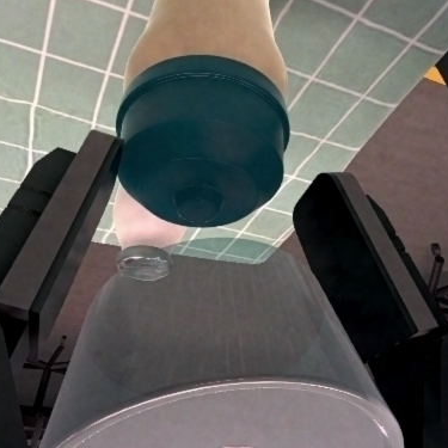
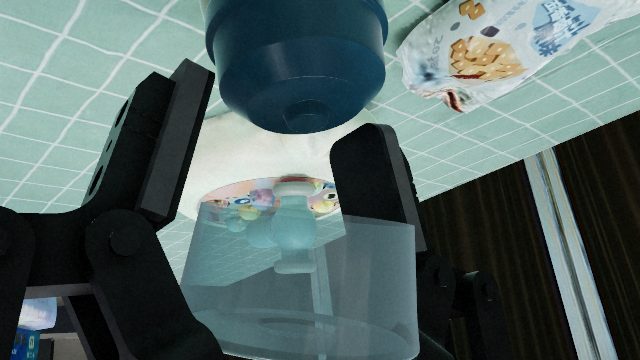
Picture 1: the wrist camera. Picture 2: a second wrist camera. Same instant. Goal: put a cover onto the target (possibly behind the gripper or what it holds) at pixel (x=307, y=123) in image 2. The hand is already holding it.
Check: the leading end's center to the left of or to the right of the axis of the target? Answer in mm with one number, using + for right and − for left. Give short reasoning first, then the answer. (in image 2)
Leading end at (308, 214), target at (307, 123)
Gap along the axis ≈ 24.7 mm
Pushed straight on, it lands at (297, 118)
Its miss has a component of 9.0 px left
Scale that way ≈ 4.05 px/mm
Offset = 9.0 / 4.05 = 2.2 mm
Answer: -2.2
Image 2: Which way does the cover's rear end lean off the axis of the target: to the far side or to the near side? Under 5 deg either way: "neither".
Far side
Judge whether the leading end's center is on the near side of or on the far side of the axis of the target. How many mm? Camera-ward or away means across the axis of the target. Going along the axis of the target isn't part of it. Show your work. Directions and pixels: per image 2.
Image 2: leading end at (308, 214), target at (307, 123)
Image 1: leading end at (208, 328), target at (198, 212)
Let g be the gap along the axis, d the offset away from image 2's camera, and s the offset to the right in image 2
s ≈ -2.2 mm
In image 2 it looks 20.4 mm out along the axis: 0.89 g + 0.46 d = 20.4
In image 1 it looks 22.3 mm out along the axis: 0.85 g - 0.47 d + 0.22 s = 22.3
Solving: g = 24.8 mm, d = -3.6 mm
Answer: Near side, 3.6 mm
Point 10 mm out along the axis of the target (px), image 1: (196, 252)
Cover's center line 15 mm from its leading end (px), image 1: (215, 411)
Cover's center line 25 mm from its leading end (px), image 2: (295, 327)
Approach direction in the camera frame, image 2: [-0.11, -0.93, 0.36]
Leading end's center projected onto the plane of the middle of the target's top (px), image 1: (212, 218)
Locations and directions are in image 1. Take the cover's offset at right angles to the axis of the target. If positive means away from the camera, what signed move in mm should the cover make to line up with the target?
-2.3 mm
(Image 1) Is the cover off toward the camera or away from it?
away
